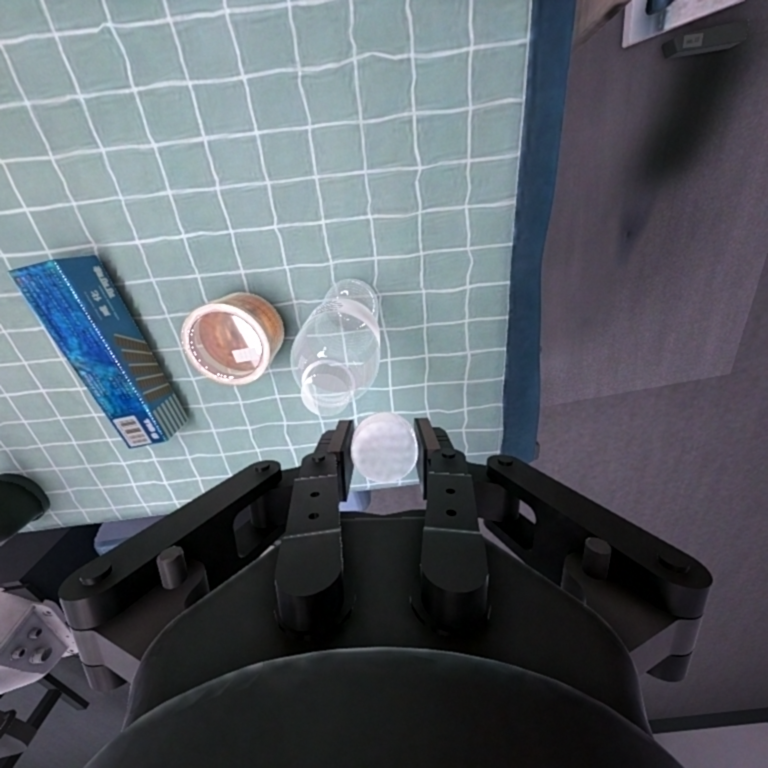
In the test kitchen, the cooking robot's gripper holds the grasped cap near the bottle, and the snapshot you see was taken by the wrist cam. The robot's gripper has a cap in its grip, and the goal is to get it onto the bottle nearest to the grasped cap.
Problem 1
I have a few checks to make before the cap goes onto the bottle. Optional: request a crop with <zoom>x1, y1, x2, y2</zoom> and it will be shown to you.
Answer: <zoom>240, 280, 530, 570</zoom>
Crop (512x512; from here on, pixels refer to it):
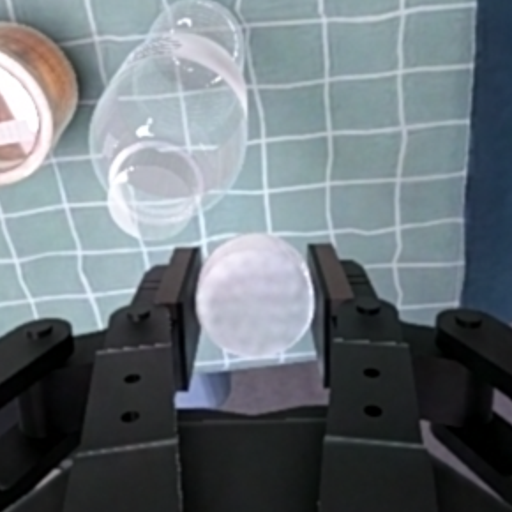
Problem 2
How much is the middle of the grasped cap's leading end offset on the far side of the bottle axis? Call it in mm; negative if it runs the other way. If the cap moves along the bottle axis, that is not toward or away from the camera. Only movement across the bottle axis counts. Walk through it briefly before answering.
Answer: Leading end at (254, 284), bottle at (150, 204)
Gap along the axis ≈ 25.8 mm
Pushed straight on, it lands at (252, 234)
Its miss has a component of 18.7 px away from the camera
Scale that way ≈ 2.79 px/mm
Offset = 18.7 / 2.79 = 6.7 mm
=> 6.7
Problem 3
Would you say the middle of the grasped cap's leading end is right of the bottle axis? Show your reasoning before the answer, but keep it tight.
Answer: Leading end at (254, 284), bottle at (150, 204)
Gap along the axis ≈ 25.8 mm
Pushed straight on, it lands at (252, 234)
Its miss has a component of 105.3 px right
Scale that way ≈ 3.24 px/mm
Offset = 105.3 / 3.24 = 32.5 mm
=> yes
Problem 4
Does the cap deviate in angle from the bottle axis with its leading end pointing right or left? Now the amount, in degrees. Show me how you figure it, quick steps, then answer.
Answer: Leading end at (254, 284)
10 mm back along its center line: (254, 300)
If it were straight, that would be at (255, 307)
The difference has a component of 1.7 px left
At about 3.85 px/mm, that's 1.7 / 3.85 = 0.4 mm
Its tail end leans asin(0.4 / 10) = 2° that way, so its leading end points right
=> right, 2°
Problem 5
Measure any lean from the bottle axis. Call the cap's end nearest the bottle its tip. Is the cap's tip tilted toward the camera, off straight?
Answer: No.
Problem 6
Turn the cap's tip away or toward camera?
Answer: toward
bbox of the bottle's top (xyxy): [107, 165, 193, 240]
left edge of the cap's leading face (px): (199, 277)
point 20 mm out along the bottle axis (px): (140, 239)
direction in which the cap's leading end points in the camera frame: [-0.01, -0.23, 0.97]
